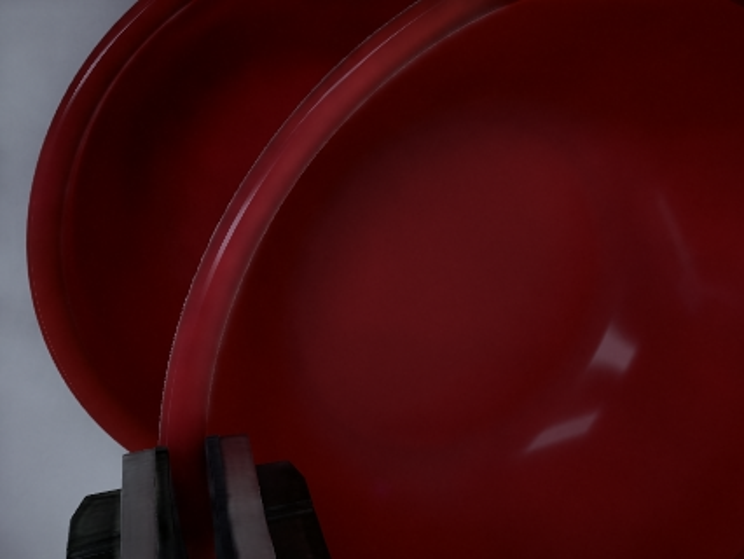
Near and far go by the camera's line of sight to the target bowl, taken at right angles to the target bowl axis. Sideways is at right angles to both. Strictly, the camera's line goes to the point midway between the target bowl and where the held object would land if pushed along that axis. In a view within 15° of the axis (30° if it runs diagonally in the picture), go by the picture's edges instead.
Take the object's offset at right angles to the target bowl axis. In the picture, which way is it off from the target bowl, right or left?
right
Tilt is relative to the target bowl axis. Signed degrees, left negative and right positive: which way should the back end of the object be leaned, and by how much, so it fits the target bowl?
-5°
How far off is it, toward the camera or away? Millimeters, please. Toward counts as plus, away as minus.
-8.8 mm
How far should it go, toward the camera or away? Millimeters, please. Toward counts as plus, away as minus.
+8.8 mm
